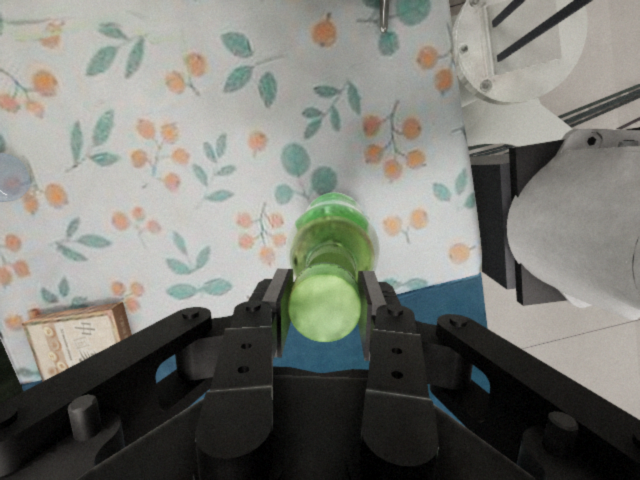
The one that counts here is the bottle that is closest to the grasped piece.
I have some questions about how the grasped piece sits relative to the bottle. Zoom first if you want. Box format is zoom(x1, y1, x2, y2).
zoom(260, 210, 380, 330)
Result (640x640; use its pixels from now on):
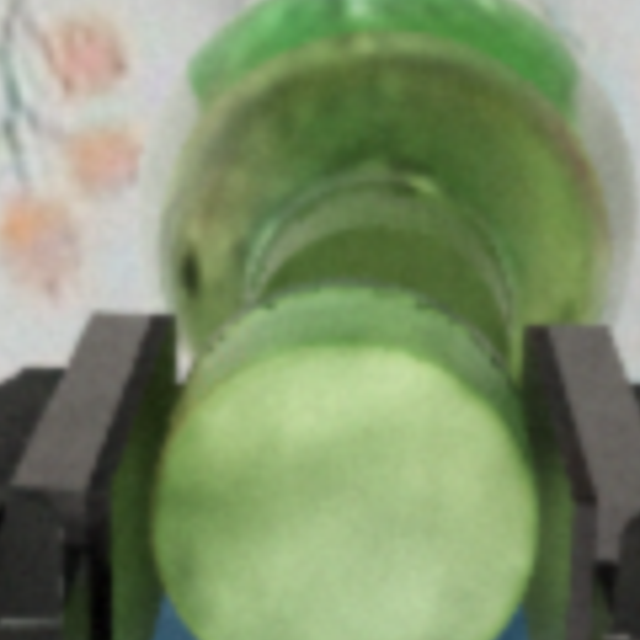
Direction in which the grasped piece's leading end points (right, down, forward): [0.04, -0.20, 0.98]
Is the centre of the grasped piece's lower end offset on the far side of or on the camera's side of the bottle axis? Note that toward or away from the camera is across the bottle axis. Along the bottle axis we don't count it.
Far side
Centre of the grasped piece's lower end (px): (348, 450)
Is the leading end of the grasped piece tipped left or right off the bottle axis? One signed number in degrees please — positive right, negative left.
-1
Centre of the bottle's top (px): (375, 356)
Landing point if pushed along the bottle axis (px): (356, 377)
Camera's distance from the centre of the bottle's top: 17.5 cm
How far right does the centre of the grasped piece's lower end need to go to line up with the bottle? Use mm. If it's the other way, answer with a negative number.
1.7
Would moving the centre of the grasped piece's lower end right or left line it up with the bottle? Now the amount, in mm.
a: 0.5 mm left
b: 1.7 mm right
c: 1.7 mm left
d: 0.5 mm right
b
